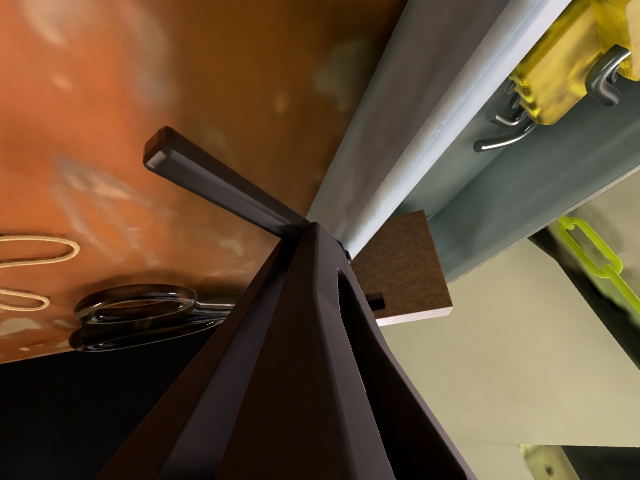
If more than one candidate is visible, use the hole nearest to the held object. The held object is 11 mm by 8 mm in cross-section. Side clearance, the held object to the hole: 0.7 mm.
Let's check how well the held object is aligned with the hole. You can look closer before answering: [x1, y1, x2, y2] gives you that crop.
[240, 200, 410, 370]
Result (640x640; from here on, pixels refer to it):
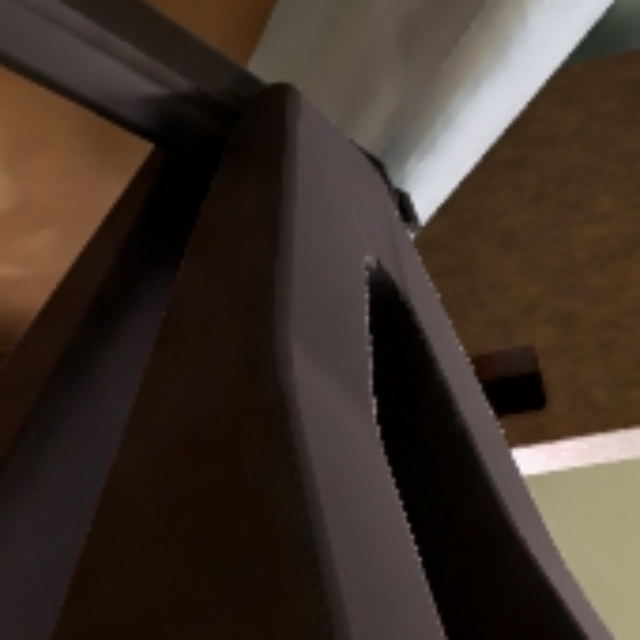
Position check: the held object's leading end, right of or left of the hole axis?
left
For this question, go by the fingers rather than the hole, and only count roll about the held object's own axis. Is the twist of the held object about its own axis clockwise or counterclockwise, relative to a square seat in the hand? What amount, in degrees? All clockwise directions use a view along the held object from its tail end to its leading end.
counterclockwise, 7 degrees
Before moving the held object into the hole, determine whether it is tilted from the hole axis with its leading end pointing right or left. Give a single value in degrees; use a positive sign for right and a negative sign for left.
12
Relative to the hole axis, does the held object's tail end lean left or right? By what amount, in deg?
left, 12 degrees
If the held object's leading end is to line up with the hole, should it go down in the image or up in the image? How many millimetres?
down, 4.4 mm
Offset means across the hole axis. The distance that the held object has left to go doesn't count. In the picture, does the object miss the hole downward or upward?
It misses upward in the picture.
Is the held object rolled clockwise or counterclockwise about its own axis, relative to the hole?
counterclockwise
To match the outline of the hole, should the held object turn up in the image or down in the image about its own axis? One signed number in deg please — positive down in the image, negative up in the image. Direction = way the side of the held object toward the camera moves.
12
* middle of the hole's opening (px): (498, 383)
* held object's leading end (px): (364, 222)
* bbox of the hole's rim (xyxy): [451, 343, 548, 423]
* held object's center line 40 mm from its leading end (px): (75, 60)
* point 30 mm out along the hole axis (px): (456, 343)
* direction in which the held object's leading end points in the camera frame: [0.51, 0.31, 0.80]
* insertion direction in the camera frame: [0.33, 0.35, 0.88]
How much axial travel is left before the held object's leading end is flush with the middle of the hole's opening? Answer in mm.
Unclear when looking along the axis: about 53 to 70 mm. A side view would help.
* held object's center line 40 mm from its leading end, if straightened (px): (183, 33)
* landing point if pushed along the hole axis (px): (489, 354)
